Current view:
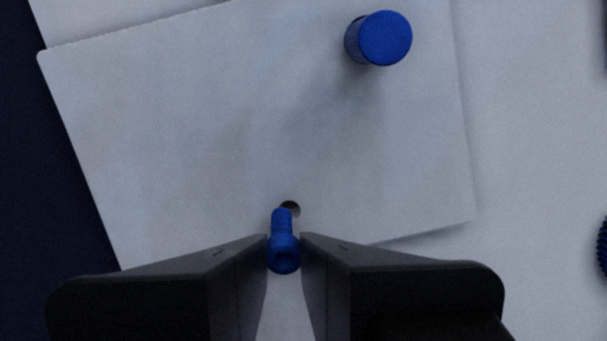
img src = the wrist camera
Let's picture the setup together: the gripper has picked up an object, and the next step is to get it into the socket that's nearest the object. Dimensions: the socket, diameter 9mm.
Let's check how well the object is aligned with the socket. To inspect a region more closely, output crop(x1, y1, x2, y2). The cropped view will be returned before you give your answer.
crop(230, 180, 330, 280)
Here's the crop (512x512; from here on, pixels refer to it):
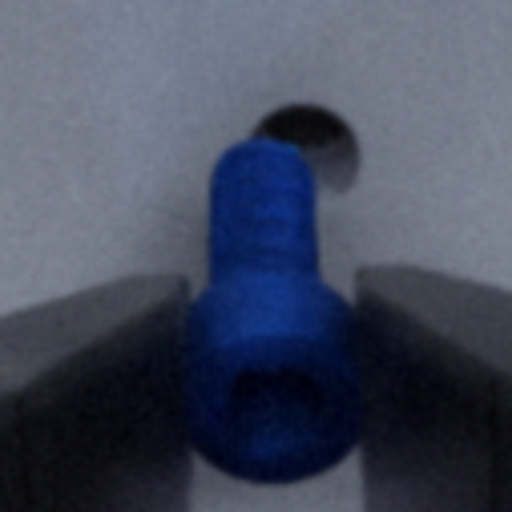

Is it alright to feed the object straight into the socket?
Not yet. Swing the object's rear end 4° to the left and 10° nearer to the camera, pivoting on its leading end. Shift the object 3.0 mm to the right and 1.3 mm further from the camera. Then push it straight in.

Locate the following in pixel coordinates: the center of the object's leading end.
(262, 181)

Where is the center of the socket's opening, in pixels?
(302, 159)

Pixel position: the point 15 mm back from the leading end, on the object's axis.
(269, 296)

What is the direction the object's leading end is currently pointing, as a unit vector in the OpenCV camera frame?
[-0.08, -0.44, 0.89]

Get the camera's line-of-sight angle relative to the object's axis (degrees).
32

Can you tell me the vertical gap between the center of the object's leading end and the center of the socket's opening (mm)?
8.4

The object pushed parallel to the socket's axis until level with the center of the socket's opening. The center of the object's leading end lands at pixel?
(266, 141)

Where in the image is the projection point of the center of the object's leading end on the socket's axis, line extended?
(300, 200)

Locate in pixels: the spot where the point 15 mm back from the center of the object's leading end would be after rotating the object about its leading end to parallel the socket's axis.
(255, 264)
